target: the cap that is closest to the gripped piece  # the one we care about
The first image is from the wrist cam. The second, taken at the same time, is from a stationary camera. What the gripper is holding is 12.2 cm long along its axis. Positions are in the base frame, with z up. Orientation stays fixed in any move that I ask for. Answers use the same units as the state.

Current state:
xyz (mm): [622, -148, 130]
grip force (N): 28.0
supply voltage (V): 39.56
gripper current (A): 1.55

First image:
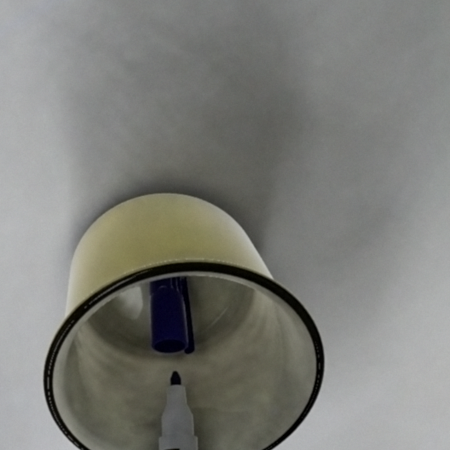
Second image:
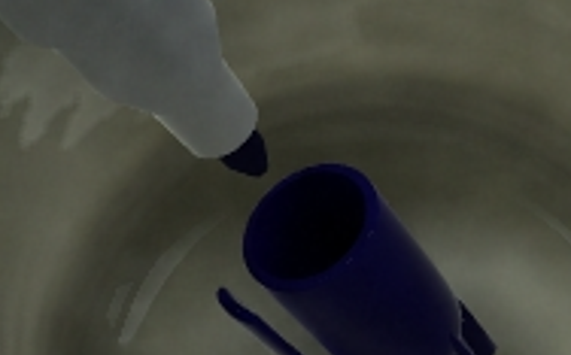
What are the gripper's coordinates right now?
[622, -148, 130]

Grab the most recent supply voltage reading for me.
39.56 V

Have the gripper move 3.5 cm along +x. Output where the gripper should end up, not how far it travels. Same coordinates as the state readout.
[657, -148, 130]
